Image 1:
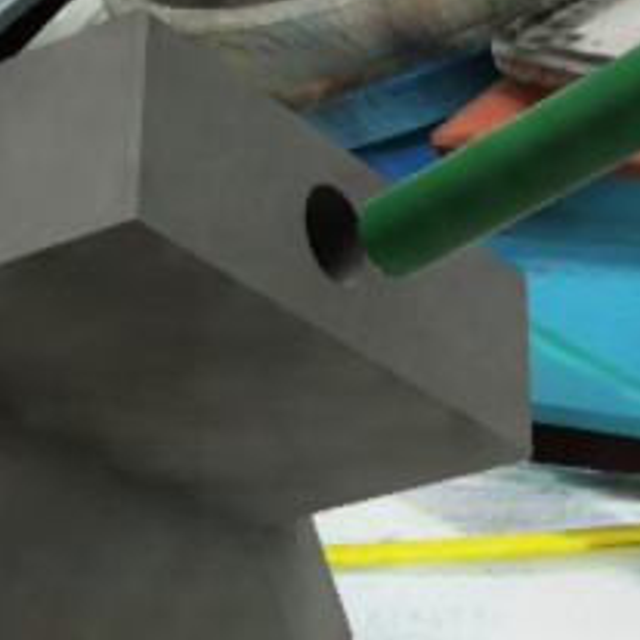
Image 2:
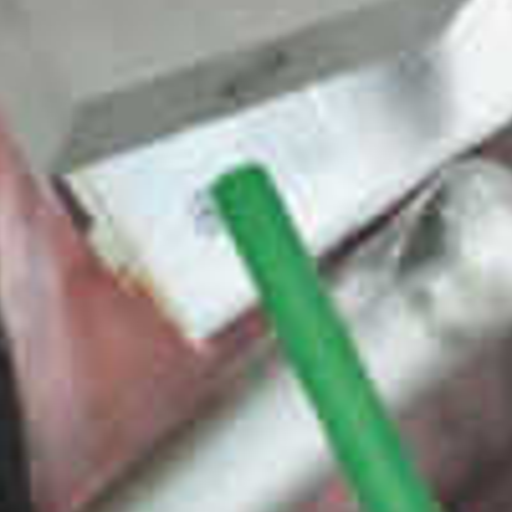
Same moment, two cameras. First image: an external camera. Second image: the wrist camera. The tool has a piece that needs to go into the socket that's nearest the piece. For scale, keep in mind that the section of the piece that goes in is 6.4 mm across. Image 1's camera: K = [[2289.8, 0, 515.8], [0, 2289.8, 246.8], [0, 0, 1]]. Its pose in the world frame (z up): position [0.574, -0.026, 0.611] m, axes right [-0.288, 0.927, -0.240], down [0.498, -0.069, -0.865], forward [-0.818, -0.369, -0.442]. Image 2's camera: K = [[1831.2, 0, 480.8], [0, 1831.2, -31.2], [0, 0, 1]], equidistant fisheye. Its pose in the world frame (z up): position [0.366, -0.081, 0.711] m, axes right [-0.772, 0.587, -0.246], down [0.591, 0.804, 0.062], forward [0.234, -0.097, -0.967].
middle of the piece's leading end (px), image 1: [383, 243]
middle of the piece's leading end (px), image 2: [237, 178]
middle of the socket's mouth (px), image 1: [335, 234]
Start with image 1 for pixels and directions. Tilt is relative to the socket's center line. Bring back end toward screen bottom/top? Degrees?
Toward screen bottom, 10°
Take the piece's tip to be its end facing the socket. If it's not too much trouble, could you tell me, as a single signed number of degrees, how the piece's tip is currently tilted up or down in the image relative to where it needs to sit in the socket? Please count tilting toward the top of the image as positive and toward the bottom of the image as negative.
-10°
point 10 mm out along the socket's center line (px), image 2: [303, 156]
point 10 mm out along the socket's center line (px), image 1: [445, 200]
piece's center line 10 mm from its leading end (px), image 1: [487, 184]
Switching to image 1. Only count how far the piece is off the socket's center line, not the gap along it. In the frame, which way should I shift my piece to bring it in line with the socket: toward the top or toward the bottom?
top
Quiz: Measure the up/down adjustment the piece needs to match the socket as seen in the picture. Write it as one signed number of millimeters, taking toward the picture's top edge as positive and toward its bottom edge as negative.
+1.6 mm
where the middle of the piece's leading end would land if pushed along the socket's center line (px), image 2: [200, 114]
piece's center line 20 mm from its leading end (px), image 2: [318, 344]
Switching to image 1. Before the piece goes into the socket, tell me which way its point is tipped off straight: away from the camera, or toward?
Away
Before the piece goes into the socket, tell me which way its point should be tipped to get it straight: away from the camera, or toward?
Toward
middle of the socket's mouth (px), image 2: [255, 75]
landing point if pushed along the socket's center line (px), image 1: [295, 270]
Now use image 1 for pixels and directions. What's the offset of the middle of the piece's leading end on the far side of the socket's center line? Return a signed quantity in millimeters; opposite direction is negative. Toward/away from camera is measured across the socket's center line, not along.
-7.0
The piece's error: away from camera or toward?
Toward the camera.
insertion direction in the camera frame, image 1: [-0.85, 0.26, 0.46]
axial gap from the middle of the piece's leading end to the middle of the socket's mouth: 7.9 mm
